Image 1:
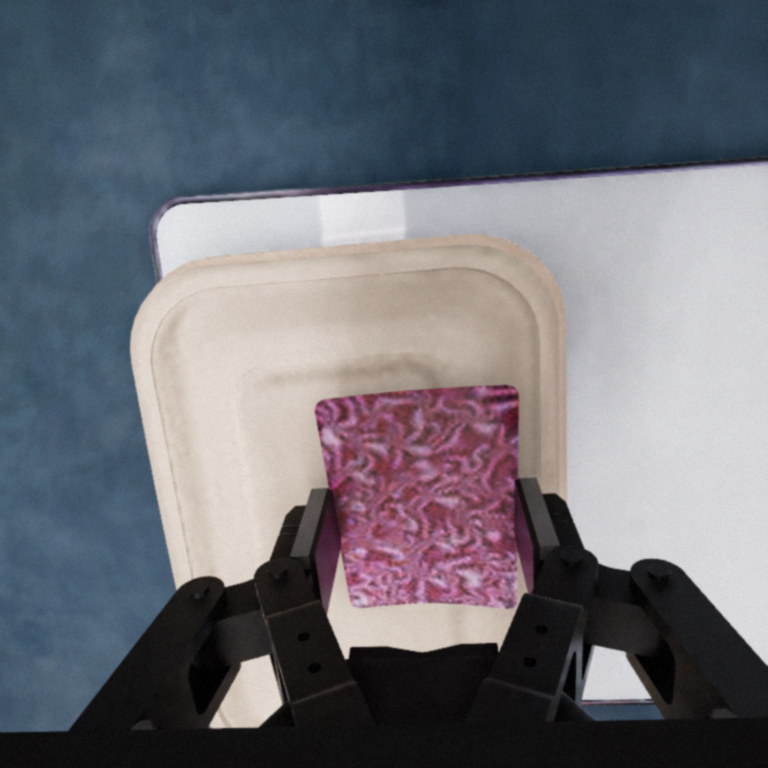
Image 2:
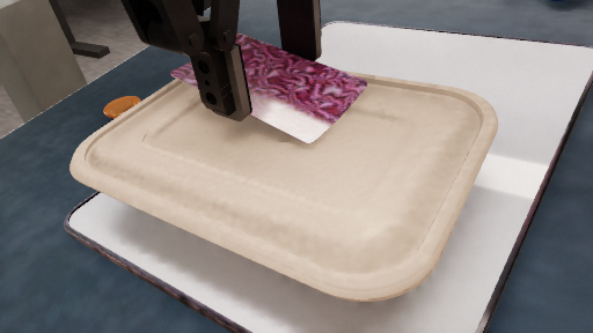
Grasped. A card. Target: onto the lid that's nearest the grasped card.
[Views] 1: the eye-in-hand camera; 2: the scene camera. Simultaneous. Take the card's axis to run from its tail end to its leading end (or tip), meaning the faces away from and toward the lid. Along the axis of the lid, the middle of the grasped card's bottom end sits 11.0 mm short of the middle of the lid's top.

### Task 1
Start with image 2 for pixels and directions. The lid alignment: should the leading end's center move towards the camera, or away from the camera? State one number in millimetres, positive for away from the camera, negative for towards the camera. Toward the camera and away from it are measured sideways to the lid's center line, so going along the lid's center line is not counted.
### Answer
-31.2
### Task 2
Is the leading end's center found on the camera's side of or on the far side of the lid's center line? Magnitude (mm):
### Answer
31.2 mm to the far side
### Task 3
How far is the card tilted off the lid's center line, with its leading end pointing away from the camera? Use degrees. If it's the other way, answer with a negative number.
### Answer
9.4
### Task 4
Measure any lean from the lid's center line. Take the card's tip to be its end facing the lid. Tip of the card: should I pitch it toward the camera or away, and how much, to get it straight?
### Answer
Toward, 9.4°
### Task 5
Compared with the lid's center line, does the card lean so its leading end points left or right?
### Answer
left
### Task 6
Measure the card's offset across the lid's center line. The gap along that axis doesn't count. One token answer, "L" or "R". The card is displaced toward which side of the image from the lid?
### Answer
R
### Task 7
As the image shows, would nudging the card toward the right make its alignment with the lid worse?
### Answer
Yes
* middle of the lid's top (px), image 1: (358, 544)
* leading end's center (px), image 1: (429, 507)
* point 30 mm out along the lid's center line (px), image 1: (347, 597)
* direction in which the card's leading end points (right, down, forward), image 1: [0.03, -0.52, 0.85]
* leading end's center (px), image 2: (271, 82)
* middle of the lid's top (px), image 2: (274, 133)
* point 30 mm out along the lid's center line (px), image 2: (261, 78)
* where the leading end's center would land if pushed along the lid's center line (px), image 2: (275, 100)
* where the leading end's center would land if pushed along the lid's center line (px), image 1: (429, 491)
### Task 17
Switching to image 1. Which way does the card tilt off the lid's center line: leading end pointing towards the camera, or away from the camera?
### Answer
towards
